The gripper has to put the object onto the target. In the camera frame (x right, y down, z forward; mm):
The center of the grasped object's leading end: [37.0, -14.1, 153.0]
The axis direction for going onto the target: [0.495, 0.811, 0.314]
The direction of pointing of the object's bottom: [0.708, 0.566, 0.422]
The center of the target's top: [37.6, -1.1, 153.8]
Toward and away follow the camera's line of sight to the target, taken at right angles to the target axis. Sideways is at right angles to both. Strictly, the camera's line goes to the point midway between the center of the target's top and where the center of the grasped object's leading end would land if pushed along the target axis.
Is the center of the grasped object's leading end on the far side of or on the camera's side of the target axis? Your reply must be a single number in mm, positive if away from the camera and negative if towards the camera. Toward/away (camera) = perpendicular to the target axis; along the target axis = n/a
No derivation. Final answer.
4.2

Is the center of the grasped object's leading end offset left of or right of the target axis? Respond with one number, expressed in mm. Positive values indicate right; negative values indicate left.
5.3

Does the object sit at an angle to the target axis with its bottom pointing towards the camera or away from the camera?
Away

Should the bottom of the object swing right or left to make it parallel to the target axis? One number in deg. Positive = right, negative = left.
-16
